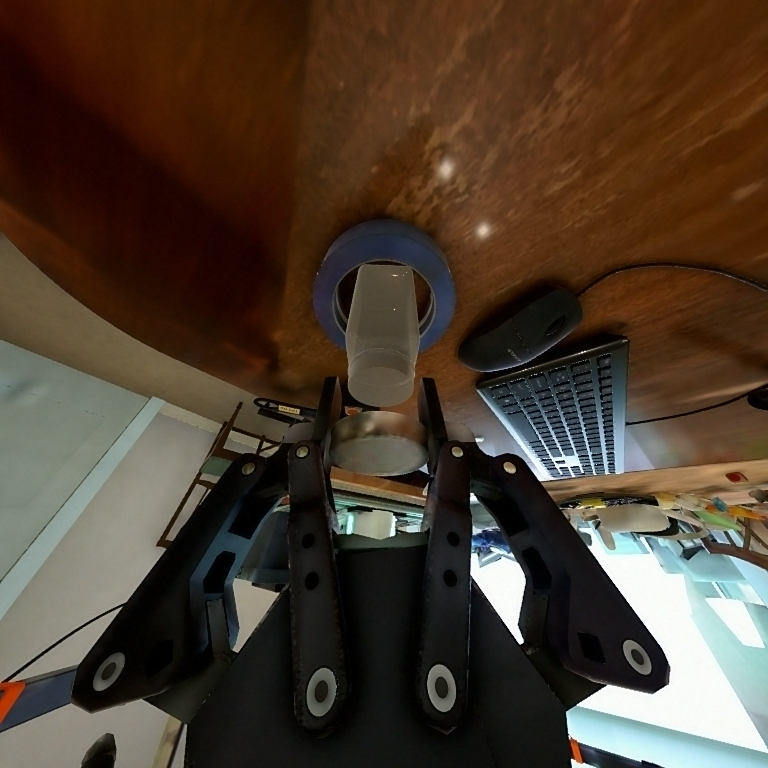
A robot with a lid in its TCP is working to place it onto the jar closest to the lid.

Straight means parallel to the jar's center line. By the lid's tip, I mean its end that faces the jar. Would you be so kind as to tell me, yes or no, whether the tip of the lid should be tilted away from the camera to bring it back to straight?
No
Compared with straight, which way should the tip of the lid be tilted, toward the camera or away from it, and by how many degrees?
Toward the camera, 3°
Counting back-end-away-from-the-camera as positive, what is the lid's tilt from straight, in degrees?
-3 degrees
